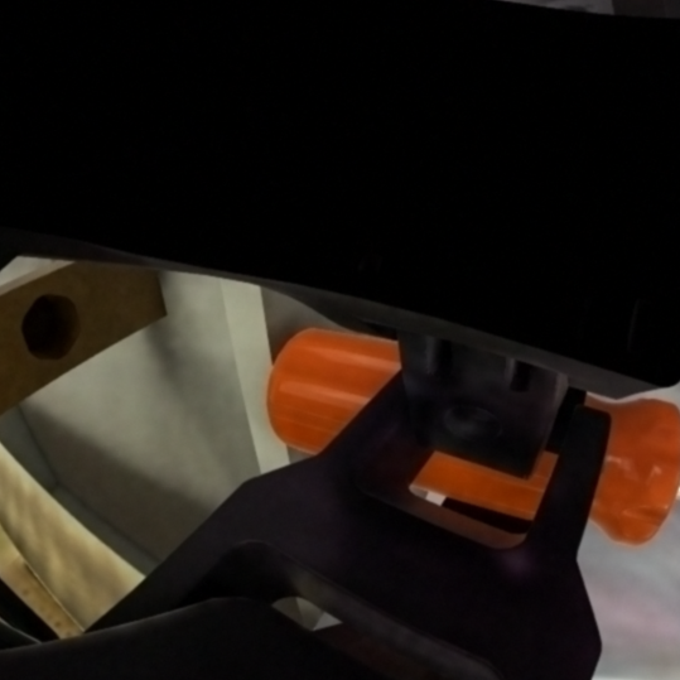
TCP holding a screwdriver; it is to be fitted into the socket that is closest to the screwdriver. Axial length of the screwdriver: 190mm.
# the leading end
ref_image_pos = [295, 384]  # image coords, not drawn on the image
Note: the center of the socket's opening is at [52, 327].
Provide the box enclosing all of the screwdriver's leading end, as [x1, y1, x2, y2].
[261, 331, 323, 435]

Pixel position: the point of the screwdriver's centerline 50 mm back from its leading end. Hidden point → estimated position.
[501, 436]

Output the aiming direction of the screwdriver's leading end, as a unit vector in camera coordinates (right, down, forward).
[-0.87, -0.22, 0.45]

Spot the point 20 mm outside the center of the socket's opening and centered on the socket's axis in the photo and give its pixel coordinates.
[67, 331]

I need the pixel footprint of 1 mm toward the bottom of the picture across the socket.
2.1

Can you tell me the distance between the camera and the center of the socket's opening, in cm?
21.2 cm

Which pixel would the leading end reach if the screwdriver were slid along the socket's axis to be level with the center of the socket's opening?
[54, 328]

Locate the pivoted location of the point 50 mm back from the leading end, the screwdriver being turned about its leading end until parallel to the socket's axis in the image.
[502, 432]

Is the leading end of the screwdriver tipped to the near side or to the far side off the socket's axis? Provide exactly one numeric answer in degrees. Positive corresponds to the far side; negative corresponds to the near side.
+1

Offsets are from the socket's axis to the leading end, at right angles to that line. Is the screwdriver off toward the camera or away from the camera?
away from the camera

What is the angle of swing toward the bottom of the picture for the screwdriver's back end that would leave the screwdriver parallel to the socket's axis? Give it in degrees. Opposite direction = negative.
-1
